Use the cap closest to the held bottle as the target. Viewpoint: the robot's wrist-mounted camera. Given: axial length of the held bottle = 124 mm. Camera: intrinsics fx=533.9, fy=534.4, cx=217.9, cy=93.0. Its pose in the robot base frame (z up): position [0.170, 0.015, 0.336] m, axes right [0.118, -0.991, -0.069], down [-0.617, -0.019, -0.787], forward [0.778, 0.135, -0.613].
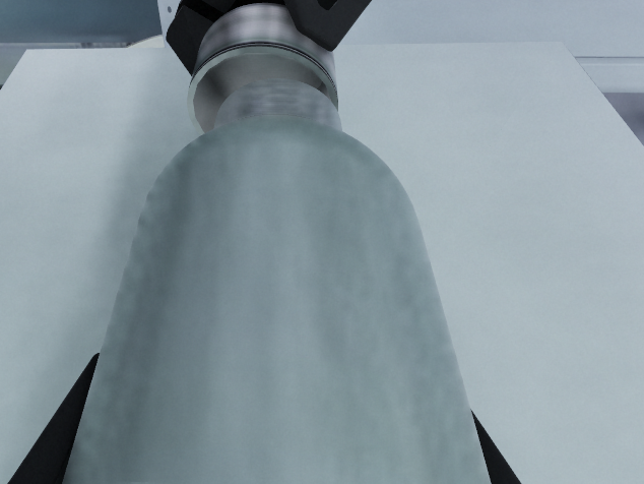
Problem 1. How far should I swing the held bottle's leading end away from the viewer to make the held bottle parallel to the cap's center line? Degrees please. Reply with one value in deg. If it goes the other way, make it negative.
-4
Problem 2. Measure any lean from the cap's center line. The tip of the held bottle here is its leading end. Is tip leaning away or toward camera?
away
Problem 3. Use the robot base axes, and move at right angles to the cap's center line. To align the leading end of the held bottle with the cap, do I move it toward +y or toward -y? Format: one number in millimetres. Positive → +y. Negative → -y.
+5.6
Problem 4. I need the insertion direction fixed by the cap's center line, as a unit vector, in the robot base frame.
[1.00, 0.00, 0.00]
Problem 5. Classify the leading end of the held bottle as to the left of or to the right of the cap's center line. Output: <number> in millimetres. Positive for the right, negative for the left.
+5.8
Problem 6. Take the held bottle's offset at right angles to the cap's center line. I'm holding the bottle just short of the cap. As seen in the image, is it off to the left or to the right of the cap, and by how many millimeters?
To the right, 5.8 mm
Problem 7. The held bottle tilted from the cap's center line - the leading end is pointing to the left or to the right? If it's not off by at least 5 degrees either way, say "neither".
neither
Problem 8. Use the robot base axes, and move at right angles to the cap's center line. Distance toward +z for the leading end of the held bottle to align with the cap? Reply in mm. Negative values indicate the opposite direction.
+3.6
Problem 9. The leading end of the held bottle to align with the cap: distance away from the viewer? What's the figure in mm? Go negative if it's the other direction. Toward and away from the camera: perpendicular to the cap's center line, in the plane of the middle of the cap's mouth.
-3.3
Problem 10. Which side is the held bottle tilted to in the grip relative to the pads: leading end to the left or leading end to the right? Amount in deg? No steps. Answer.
1 degree right
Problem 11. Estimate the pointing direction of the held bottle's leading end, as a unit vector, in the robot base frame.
[1.00, 0.02, -0.07]
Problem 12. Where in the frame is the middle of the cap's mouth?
(261, 109)
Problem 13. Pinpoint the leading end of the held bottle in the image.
(277, 131)
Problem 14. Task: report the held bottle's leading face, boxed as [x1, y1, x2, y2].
[214, 78, 341, 178]
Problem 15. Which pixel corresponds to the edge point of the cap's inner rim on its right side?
(332, 114)
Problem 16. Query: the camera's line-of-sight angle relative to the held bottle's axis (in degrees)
38
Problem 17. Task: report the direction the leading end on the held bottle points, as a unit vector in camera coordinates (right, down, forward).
[0.10, -0.56, 0.82]
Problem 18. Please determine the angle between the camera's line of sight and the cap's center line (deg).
40
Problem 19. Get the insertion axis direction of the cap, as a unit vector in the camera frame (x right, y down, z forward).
[0.12, -0.62, 0.78]
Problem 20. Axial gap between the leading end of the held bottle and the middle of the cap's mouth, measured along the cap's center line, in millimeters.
6.9 mm
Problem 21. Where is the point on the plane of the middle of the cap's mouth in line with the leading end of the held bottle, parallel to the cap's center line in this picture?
(277, 117)
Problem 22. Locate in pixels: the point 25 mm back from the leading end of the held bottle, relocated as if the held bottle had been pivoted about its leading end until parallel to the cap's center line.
(274, 188)
